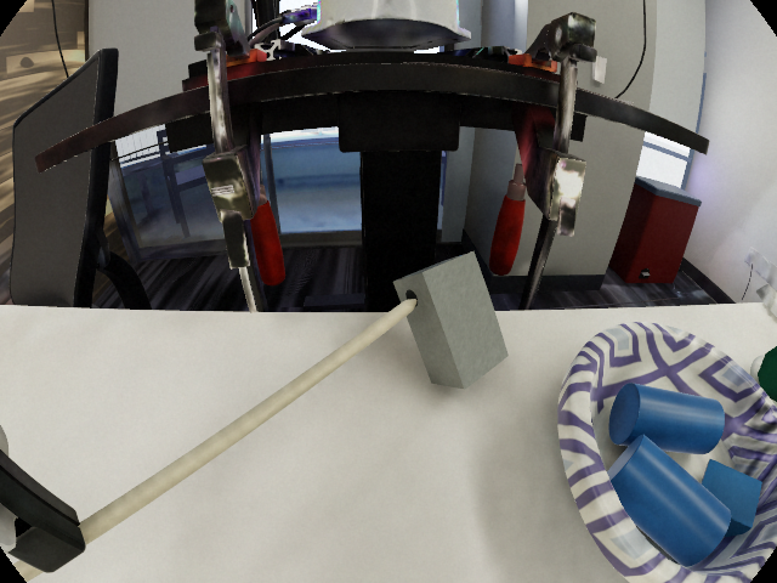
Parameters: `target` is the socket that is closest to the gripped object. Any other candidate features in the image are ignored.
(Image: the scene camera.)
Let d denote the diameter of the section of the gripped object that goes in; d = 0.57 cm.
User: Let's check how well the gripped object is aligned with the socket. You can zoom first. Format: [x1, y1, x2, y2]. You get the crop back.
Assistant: [330, 260, 460, 390]
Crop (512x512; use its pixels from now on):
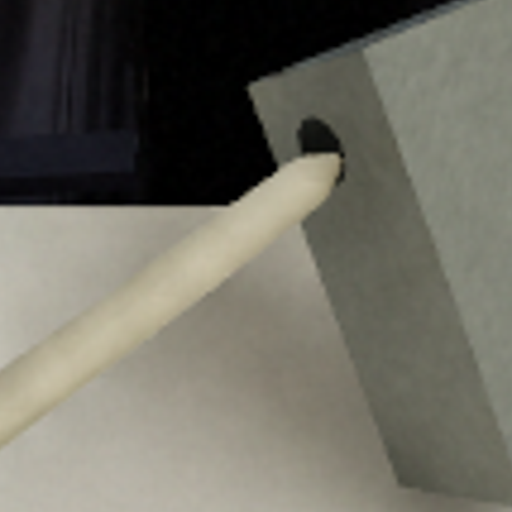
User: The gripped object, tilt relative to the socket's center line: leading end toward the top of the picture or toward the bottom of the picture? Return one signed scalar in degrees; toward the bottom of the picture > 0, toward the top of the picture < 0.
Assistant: -9
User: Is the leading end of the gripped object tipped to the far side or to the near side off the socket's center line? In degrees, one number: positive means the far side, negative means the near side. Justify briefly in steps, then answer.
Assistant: If it were straight, the gripped object would be seen about 57° from end-on
It's seen about 47° from end-on
Its rear end leans 57 - 47 = 10° to the near side, so its leading end points to the far side
So: 10
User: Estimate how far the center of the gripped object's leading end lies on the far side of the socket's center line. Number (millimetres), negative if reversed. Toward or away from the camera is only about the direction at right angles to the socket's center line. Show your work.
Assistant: Leading end at (334, 161), socket at (321, 151)
Gap along the axis ≈ 1.9 mm
Pushed straight in, it lands at (347, 155)
Its miss has a component of 22.2 px to the near side
Scale that way ≈ 4.83 px/mm
Offset = 22.2 / 4.83 = 4.6 mm
So: -4.6
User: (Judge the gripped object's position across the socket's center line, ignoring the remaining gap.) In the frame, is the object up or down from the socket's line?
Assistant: It's down from the line in the frame.
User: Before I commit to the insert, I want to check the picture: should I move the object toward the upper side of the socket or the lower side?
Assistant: Move it toward the upper side in the picture.
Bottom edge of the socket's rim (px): (337, 185)
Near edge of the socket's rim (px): (340, 142)
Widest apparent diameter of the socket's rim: 74 px
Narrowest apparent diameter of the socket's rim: 40 px
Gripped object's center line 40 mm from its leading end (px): (76, 352)
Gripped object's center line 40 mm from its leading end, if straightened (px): (16, 308)
